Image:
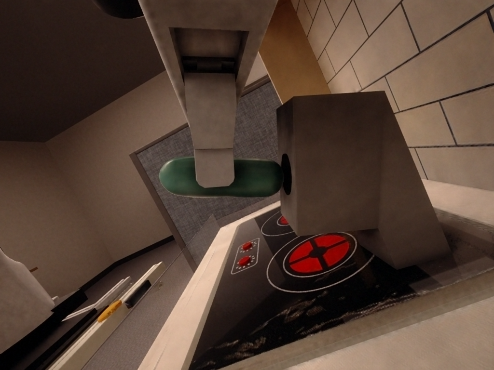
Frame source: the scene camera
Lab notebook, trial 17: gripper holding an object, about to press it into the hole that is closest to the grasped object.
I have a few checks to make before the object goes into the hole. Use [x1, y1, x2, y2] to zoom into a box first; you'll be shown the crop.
[130, 90, 300, 260]
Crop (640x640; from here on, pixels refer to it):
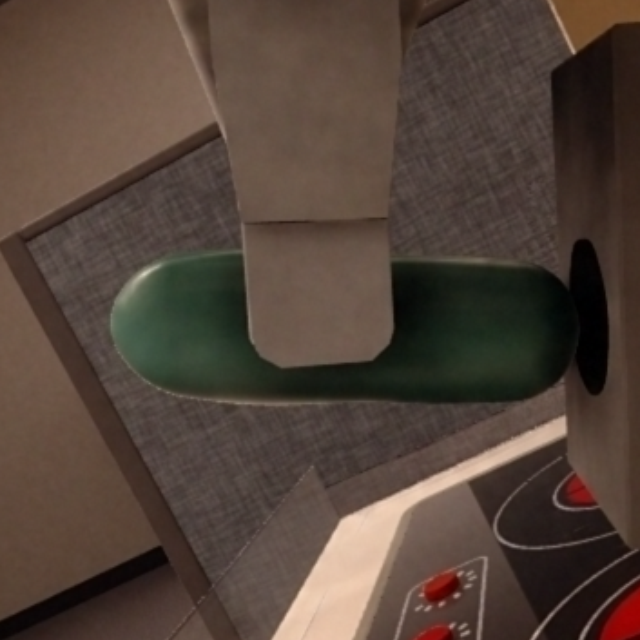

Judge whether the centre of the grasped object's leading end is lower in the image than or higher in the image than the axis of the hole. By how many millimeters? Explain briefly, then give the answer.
Leading end at (575, 330), hole at (587, 314)
Gap along the axis ≈ 1.1 mm
Pushed straight in, it lands at (582, 329)
Its miss has a component of 14.7 px down in the image
Scale that way ≈ 6.21 px/mm
Offset = 14.7 / 6.21 = 2.4 mm
Answer: 2.4 mm lower

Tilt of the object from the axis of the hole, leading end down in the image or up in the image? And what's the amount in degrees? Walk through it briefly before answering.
Leading end at (575, 330)
50 mm back along its center line: (263, 326)
If it were straight, that would be at (268, 356)
The difference has a component of 29.8 px up in the image
At about 6.37 px/mm, that's 29.8 / 6.37 = 4.7 mm
Its back end leans asin(4.7 / 50) = 5° that way, so its leading end points down in the image
Answer: 5° down

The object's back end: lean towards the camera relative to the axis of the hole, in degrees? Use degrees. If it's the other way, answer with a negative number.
6

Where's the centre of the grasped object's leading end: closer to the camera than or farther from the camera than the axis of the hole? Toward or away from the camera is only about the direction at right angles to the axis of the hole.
Farther

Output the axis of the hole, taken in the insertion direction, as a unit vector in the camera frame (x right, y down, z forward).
[0.99, -0.08, 0.06]

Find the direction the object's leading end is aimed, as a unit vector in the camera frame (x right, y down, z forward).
[0.99, 0.01, 0.16]
